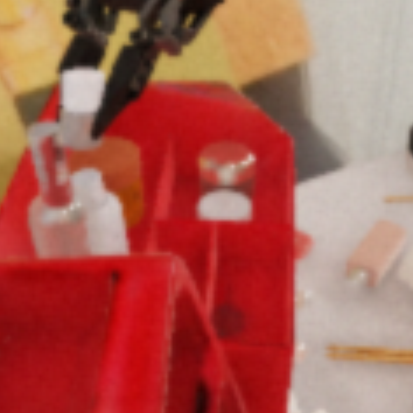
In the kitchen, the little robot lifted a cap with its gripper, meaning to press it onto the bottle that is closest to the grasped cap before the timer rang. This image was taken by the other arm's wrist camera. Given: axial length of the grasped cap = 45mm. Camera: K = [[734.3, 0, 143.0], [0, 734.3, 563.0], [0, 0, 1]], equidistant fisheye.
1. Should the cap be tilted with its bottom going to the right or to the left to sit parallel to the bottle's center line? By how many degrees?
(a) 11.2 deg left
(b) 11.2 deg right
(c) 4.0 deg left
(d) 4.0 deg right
b

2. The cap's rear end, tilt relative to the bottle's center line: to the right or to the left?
right

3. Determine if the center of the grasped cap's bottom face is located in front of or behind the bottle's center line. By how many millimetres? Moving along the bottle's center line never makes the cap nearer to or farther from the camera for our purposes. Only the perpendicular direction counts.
Unclear from this view: somewhere between 3 mm in front and 14 mm behind. I'd look again from closer, or from another side.

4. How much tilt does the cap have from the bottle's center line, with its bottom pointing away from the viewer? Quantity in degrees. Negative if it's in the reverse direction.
-10.7

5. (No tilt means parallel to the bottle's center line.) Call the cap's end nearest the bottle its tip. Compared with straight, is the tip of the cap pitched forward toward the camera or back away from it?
The tip is pitched forward toward the camera.
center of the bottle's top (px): (85, 178)
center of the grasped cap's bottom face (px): (81, 143)
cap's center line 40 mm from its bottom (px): (83, 80)
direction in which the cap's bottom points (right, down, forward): [-0.07, 0.60, 0.80]
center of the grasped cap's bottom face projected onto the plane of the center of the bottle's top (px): (87, 175)
